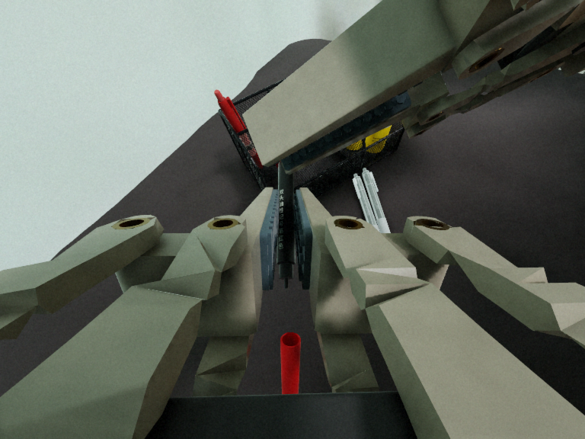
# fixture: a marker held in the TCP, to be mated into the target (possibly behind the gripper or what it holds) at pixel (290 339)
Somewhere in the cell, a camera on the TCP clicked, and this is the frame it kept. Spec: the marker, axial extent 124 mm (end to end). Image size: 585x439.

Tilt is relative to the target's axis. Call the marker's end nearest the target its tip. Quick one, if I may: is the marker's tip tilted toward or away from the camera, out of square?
Toward

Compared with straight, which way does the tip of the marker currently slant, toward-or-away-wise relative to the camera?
Toward the camera

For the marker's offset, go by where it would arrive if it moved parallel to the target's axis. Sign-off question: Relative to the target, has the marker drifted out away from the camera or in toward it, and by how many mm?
Out away from the camera, 2 mm

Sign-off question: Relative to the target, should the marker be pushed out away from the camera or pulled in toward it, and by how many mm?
In toward the camera, 2 mm

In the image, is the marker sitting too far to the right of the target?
No

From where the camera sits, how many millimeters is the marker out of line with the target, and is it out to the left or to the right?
2 mm, to the left

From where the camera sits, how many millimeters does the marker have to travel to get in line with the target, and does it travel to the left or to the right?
2 mm, to the right
